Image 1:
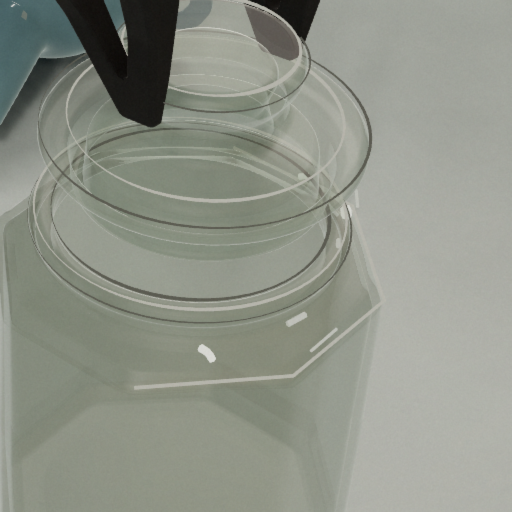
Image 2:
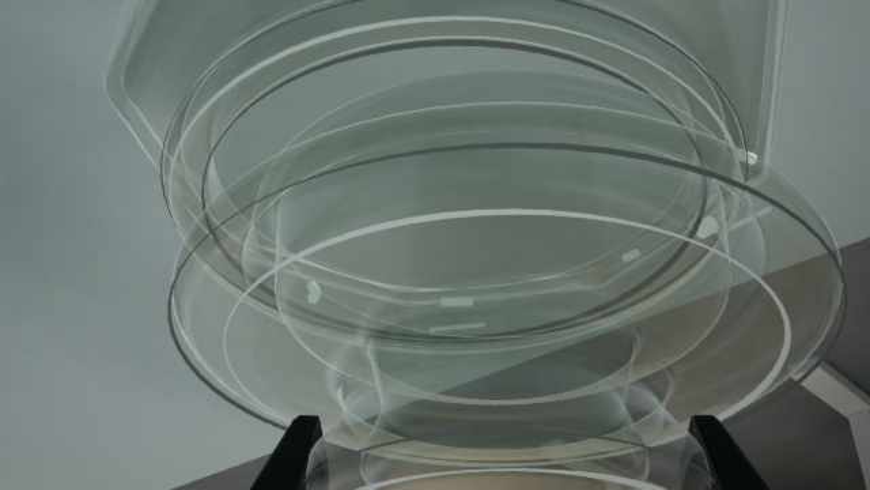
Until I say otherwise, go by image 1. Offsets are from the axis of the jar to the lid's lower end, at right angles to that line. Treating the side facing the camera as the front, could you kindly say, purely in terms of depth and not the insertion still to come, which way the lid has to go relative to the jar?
Toward the front
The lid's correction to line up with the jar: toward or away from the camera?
Toward
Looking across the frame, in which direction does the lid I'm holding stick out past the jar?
To the right.
